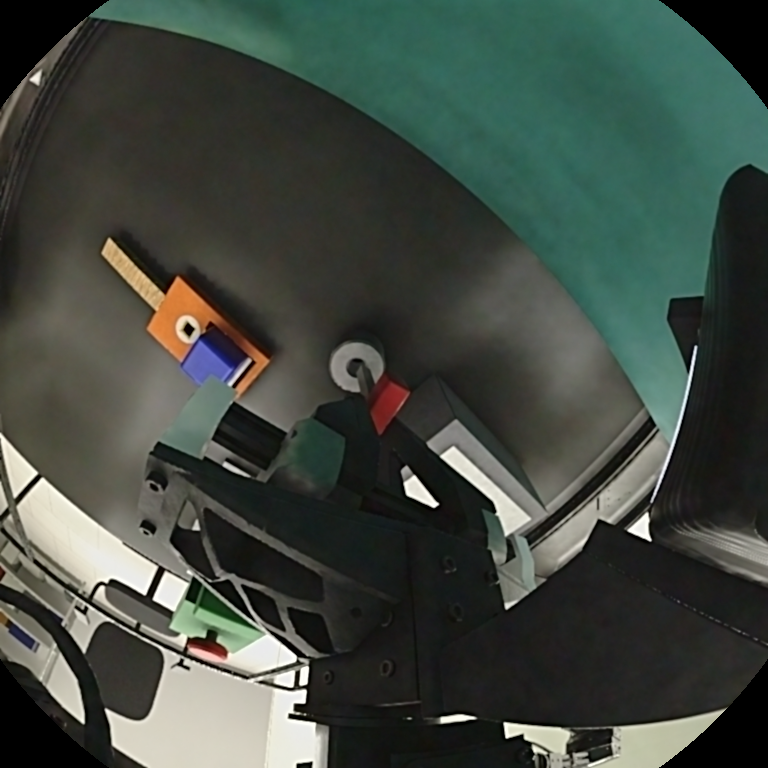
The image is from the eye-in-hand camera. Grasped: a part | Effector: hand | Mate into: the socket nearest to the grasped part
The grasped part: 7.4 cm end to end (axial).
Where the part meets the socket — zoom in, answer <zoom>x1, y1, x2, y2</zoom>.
<zoom>320, 310, 420, 410</zoom>
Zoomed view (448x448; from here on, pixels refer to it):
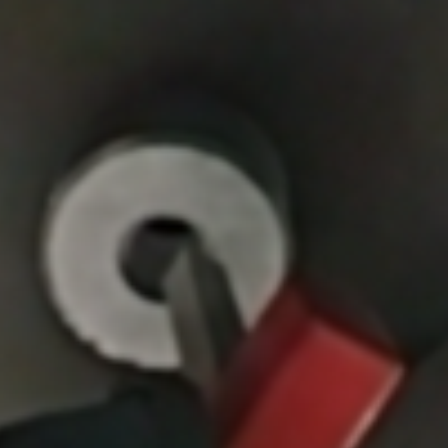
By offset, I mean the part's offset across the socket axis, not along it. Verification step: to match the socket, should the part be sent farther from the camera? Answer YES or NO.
YES
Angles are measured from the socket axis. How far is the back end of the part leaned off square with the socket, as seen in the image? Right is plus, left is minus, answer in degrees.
6.0°
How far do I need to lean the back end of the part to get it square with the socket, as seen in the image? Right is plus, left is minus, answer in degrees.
-6.0°
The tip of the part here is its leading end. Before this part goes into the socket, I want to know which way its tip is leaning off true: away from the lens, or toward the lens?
Away from the lens
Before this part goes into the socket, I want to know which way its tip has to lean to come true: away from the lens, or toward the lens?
Toward the lens
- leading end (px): (193, 274)
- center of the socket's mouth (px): (166, 258)
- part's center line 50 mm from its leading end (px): (230, 408)
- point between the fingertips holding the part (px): (230, 440)
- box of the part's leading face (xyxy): [159, 242, 227, 305]
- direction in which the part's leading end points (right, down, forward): [-0.15, -0.38, 0.91]
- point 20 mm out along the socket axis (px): (162, 305)
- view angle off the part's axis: 21.1 degrees
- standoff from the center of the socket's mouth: 15.7 mm
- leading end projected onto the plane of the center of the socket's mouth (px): (194, 238)
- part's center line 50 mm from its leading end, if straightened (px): (188, 423)
